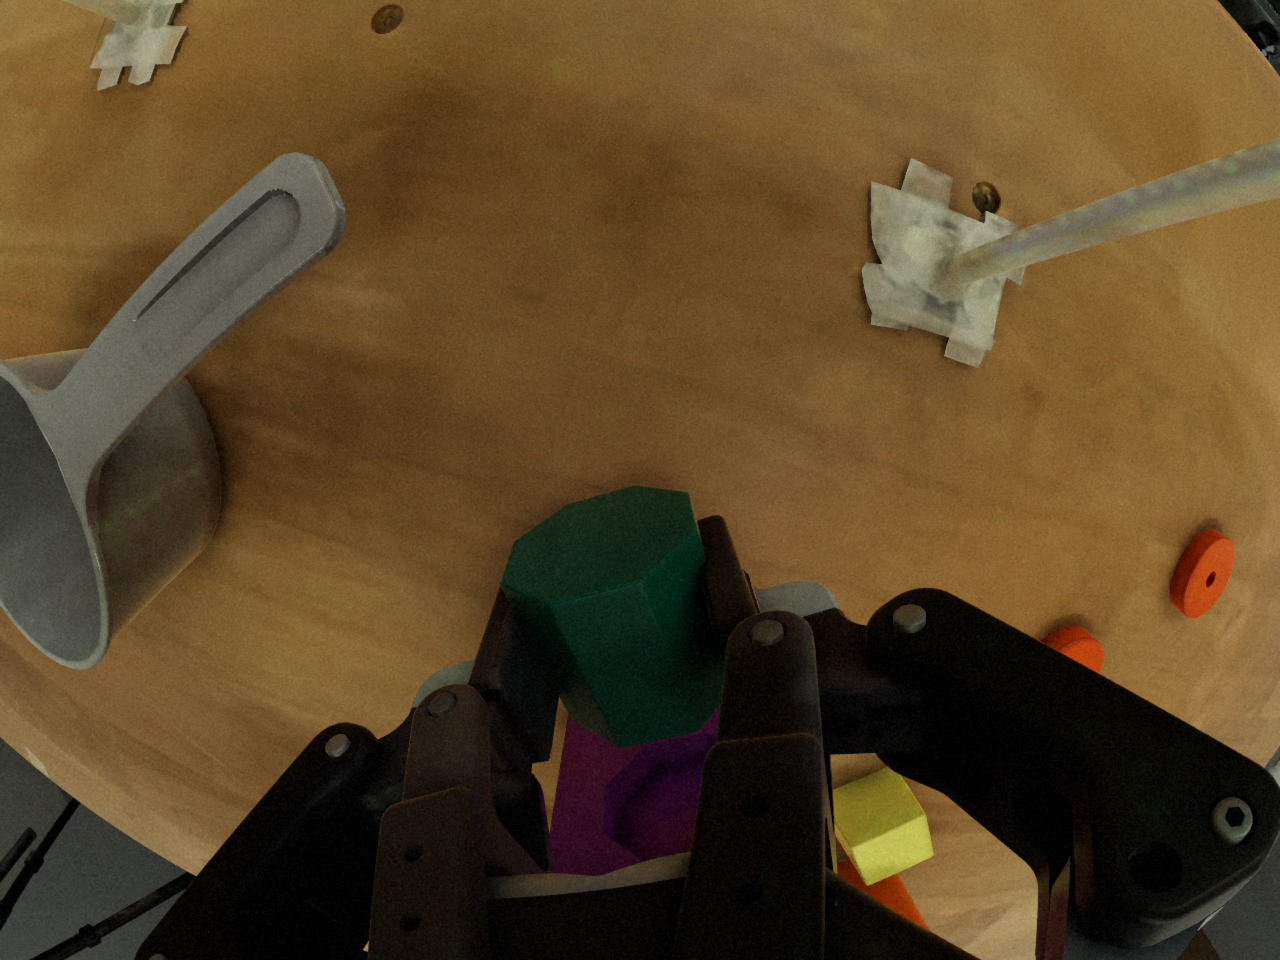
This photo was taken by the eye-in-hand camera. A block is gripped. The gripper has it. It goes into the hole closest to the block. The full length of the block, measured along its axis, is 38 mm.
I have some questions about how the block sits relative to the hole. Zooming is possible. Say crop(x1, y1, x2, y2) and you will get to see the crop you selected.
crop(340, 360, 940, 960)
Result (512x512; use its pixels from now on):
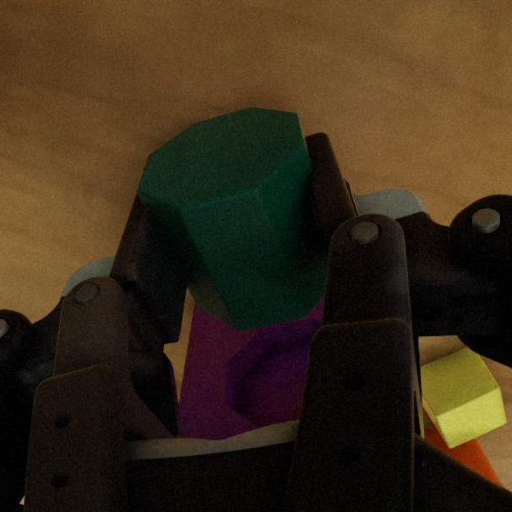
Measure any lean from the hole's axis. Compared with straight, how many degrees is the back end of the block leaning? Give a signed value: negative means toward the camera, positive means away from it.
-4°
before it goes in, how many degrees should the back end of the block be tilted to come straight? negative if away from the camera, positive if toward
-4°
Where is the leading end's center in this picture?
[268, 271]
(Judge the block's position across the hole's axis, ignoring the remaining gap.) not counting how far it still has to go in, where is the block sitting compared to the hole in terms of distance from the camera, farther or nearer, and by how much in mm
farther, 8.8 mm
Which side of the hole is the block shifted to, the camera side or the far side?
The far side, 8.8 mm.
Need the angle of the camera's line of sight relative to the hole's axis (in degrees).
41°
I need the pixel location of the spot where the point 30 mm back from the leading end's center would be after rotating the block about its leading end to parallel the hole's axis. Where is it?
[229, 174]
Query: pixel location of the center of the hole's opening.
[290, 369]
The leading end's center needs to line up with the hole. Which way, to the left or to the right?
Left
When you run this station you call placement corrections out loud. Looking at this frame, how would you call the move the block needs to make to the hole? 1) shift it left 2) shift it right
1
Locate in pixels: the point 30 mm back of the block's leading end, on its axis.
[231, 178]
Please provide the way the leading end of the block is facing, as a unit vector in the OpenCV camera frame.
[0.29, 0.88, 0.39]
